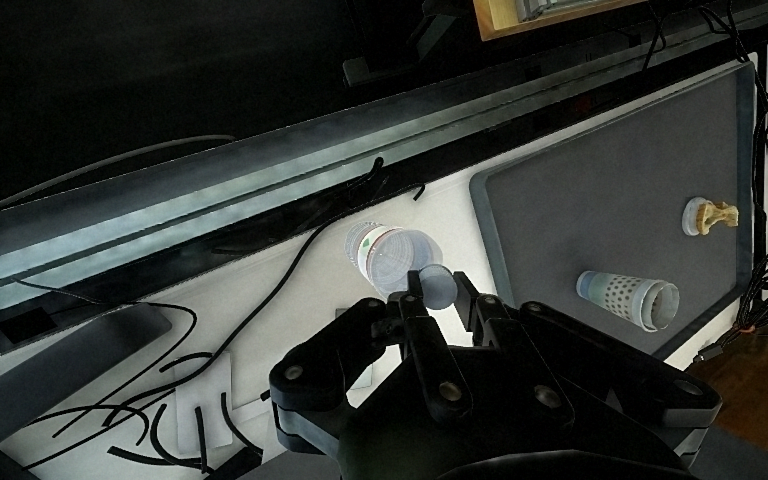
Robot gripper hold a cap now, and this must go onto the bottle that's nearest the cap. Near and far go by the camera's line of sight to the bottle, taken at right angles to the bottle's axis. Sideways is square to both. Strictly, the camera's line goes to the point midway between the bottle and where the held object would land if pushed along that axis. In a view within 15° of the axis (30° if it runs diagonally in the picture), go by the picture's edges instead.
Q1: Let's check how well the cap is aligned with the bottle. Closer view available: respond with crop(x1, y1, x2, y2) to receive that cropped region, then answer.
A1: crop(380, 220, 480, 320)
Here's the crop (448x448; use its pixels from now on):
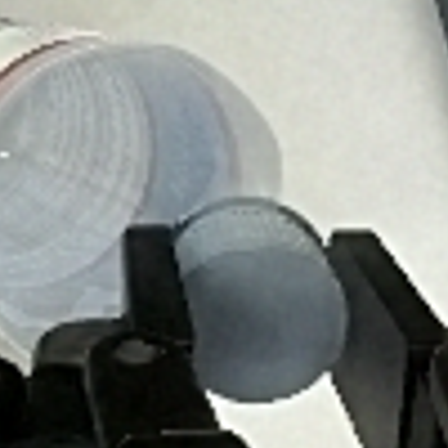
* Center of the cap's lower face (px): (240, 277)
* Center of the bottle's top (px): (213, 263)
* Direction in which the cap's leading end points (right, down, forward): [0.04, -0.25, 0.97]
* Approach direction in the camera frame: [-0.32, -0.13, 0.94]
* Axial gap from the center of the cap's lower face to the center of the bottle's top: 8.4 mm
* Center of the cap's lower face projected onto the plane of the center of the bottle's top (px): (214, 262)
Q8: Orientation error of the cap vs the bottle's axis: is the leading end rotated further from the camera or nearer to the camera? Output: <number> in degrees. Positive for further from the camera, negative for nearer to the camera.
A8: 15
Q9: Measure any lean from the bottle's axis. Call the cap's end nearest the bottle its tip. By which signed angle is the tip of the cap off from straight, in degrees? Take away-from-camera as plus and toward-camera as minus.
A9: +15°
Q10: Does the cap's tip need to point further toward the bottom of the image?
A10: Yes
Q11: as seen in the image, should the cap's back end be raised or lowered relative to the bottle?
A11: it should be raised.
